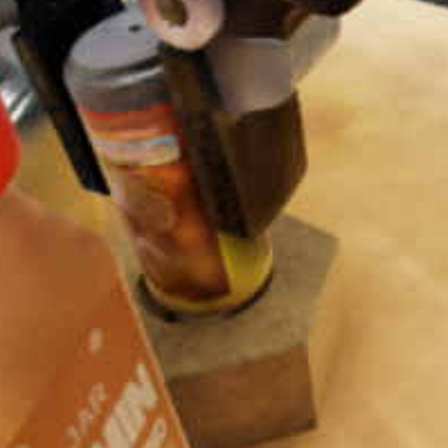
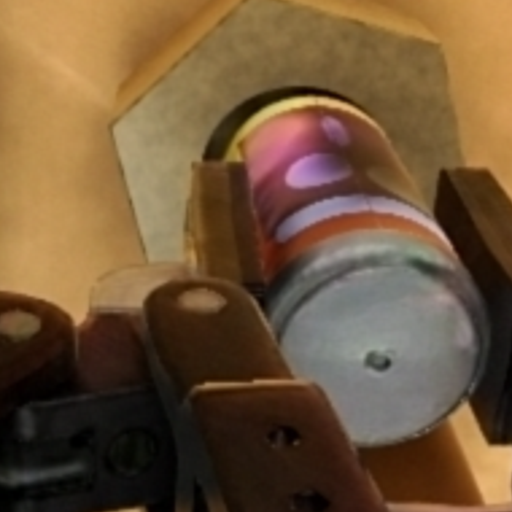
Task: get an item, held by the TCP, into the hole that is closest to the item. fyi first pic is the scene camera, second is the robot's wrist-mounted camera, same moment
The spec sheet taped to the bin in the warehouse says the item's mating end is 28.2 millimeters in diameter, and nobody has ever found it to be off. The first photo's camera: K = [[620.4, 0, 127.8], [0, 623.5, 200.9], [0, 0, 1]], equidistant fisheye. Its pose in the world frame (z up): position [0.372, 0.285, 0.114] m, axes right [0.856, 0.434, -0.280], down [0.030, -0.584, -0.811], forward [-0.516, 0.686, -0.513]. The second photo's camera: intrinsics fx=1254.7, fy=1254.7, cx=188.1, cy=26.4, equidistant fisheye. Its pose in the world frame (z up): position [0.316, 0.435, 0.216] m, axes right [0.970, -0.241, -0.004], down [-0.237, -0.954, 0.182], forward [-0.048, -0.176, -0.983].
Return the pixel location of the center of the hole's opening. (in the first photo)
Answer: (204, 274)

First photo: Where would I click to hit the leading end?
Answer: (210, 269)

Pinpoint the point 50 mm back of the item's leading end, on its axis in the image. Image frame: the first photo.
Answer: (138, 64)

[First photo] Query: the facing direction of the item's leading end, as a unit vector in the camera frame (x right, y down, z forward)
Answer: [0.32, 0.75, 0.58]

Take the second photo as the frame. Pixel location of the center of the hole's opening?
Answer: (297, 179)

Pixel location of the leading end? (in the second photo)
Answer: (307, 175)

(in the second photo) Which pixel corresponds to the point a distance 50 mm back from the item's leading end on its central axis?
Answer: (355, 337)

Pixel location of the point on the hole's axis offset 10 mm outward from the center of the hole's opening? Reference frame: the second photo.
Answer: (303, 199)

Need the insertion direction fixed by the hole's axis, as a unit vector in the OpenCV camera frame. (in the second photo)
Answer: [0.00, -0.18, 0.98]

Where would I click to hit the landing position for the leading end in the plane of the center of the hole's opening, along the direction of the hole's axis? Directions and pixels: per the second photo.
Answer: (307, 173)

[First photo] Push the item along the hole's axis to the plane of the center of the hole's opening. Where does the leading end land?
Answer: (212, 273)

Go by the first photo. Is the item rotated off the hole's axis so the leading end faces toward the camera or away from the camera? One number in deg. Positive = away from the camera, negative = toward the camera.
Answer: 5

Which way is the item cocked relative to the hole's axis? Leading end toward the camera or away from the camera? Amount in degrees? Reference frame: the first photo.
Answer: Away, 5 deg

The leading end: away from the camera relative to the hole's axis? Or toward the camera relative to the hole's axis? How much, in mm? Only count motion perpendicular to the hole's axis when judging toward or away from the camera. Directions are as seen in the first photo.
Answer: Toward, 0.4 mm

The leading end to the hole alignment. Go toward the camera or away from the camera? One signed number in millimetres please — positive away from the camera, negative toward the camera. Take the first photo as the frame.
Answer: 0.4

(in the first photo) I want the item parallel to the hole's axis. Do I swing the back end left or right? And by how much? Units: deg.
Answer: Right, 3 deg

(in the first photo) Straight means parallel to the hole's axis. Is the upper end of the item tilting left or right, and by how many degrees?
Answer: Left, 3 degrees
